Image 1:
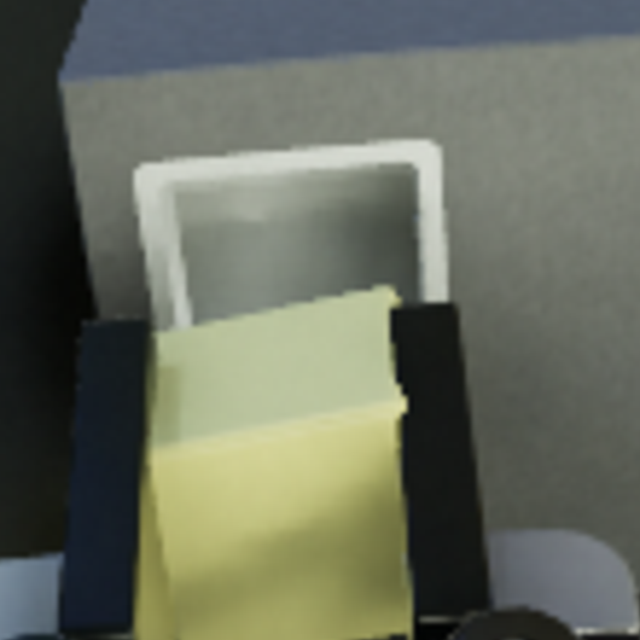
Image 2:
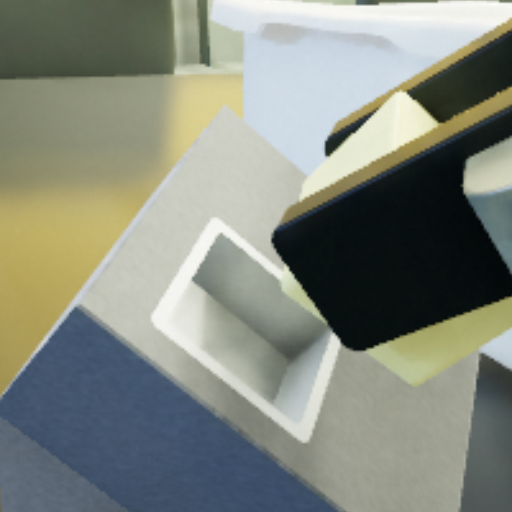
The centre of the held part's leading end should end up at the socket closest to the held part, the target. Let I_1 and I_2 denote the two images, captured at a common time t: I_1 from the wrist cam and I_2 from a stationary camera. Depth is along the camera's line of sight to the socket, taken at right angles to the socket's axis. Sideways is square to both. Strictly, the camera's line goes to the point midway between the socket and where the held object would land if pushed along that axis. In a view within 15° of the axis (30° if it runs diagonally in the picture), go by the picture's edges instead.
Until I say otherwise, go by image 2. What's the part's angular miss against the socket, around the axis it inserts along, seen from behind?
8 degrees counterclockwise
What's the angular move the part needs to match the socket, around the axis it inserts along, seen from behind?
8 degrees clockwise
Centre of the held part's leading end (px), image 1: (290, 417)
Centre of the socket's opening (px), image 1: (298, 283)
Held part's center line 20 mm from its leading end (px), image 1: (289, 536)
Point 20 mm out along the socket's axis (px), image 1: (299, 376)
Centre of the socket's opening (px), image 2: (257, 323)
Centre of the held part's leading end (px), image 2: (355, 282)
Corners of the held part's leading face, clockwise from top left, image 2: (301, 181), (421, 275), (415, 392), (275, 291)
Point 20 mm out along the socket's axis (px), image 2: (335, 254)
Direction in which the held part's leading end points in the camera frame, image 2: [-0.55, 0.46, 0.70]
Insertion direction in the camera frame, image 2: [-0.53, 0.48, 0.70]
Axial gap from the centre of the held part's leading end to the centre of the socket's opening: 20 mm
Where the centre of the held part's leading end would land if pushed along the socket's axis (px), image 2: (278, 346)
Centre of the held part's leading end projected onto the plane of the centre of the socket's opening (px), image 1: (290, 324)
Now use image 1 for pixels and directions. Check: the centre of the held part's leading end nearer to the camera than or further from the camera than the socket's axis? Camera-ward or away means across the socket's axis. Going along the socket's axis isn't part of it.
Further
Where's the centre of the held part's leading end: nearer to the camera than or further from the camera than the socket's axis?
Further
